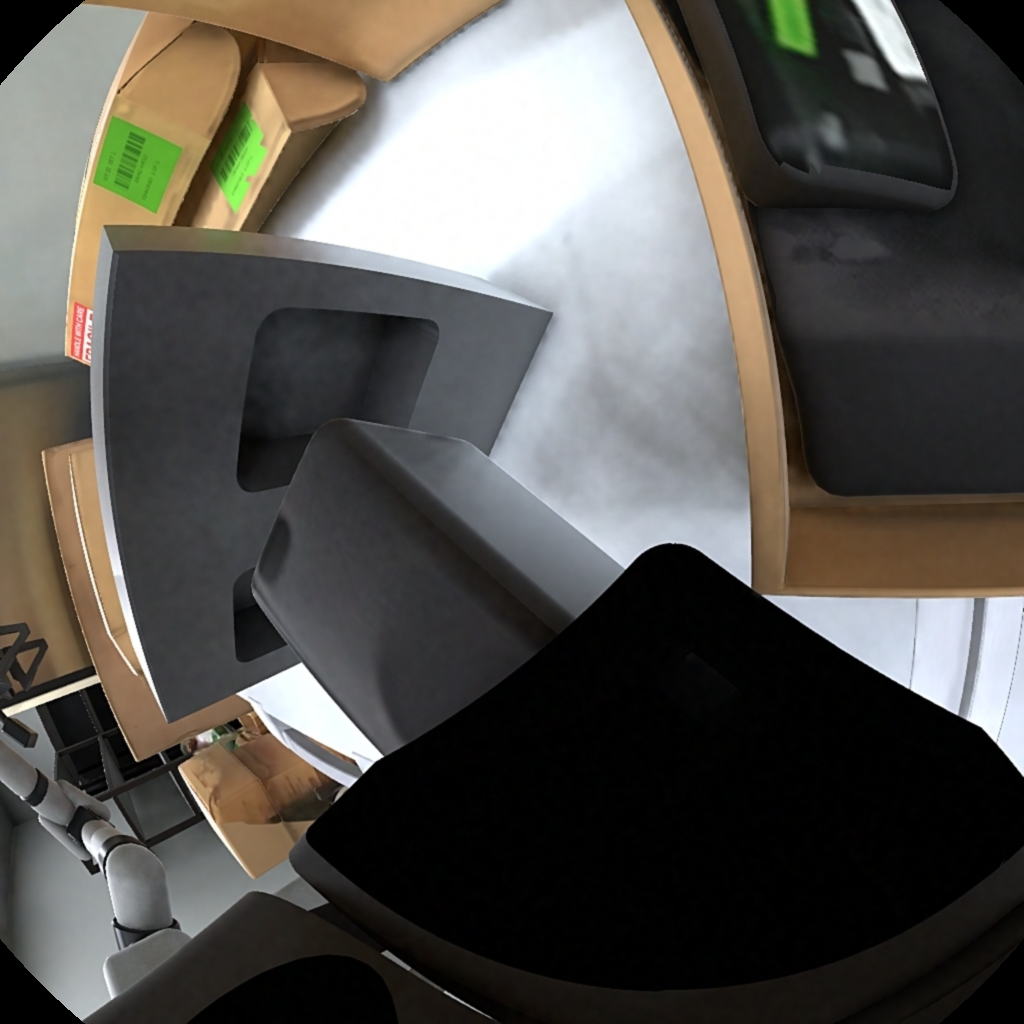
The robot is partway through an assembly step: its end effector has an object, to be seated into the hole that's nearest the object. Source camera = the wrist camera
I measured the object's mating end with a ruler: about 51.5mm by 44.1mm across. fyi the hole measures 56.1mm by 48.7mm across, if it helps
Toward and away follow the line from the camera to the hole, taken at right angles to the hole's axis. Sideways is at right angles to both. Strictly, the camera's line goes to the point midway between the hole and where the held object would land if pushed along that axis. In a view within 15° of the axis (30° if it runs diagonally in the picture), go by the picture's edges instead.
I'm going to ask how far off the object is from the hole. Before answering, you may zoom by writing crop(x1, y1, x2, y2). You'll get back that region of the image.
crop(10, 160, 560, 710)
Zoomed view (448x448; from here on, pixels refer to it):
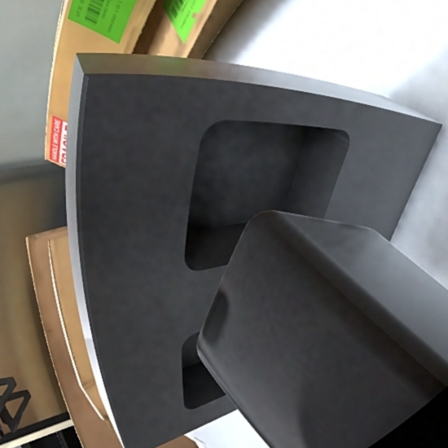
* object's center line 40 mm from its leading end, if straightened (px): (384, 380)
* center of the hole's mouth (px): (270, 196)
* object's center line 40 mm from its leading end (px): (387, 381)
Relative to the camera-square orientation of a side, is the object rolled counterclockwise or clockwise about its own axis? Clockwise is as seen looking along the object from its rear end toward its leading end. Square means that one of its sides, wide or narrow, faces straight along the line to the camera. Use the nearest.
counterclockwise
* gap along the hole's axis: 27.0 mm
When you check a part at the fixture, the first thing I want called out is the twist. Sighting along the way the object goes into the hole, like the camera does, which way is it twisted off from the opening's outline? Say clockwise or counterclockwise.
clockwise
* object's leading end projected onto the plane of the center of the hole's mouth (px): (237, 231)
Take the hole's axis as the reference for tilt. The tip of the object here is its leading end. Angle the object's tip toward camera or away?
away
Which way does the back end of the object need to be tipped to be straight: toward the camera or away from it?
The back end needs to be tipped toward the camera.
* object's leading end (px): (283, 280)
